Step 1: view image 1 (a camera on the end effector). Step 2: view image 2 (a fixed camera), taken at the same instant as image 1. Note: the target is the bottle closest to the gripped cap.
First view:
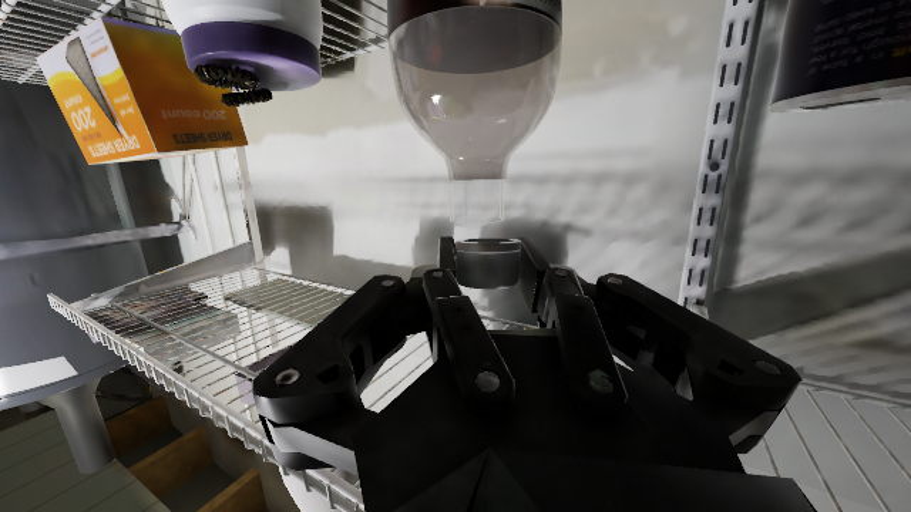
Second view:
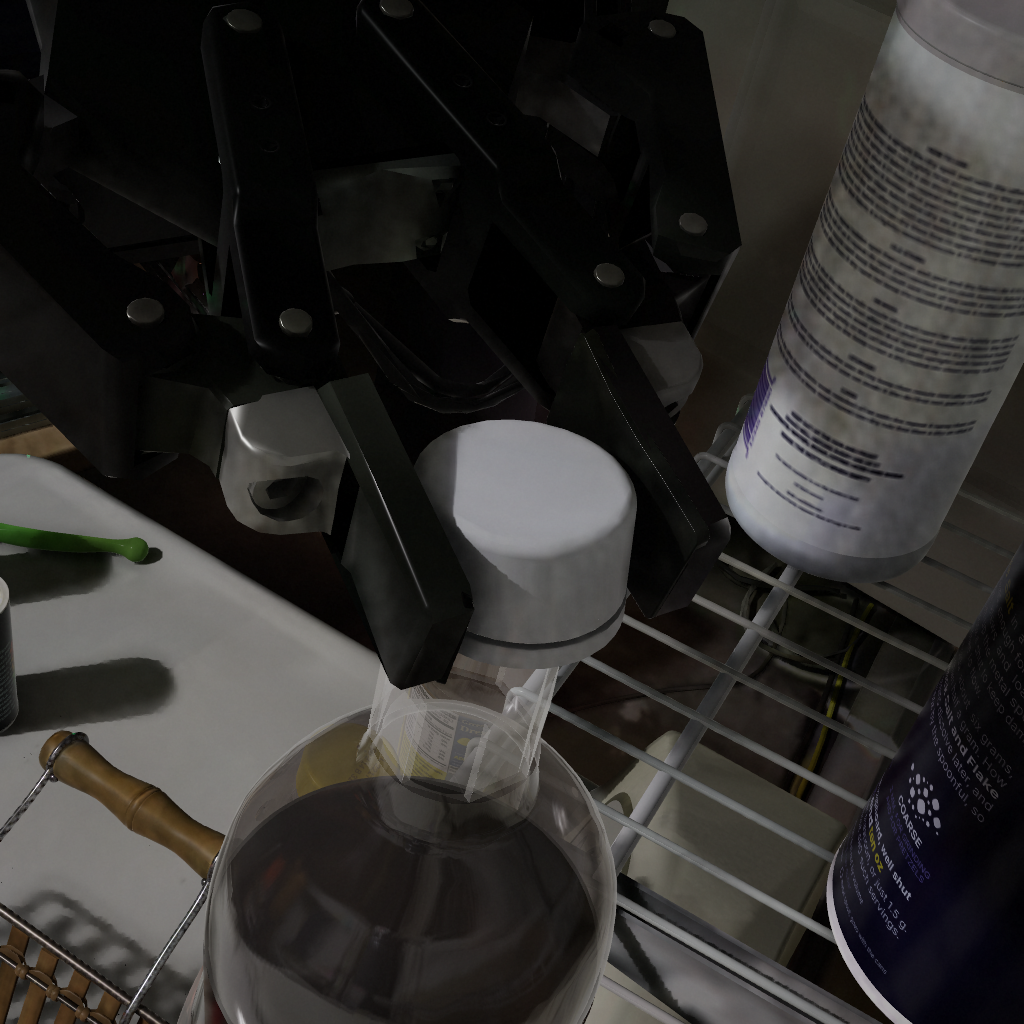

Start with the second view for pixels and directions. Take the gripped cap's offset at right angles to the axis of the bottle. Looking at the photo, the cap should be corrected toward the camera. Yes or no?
Yes
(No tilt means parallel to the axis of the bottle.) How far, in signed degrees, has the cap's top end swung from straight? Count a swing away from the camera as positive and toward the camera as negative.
+5°
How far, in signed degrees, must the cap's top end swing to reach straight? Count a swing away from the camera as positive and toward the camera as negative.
-5°
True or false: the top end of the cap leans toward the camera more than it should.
False
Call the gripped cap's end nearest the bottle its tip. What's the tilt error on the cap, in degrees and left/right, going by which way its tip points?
5° right
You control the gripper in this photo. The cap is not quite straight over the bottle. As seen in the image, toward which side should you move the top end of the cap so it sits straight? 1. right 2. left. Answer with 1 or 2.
1
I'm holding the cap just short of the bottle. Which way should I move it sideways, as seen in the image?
Left.
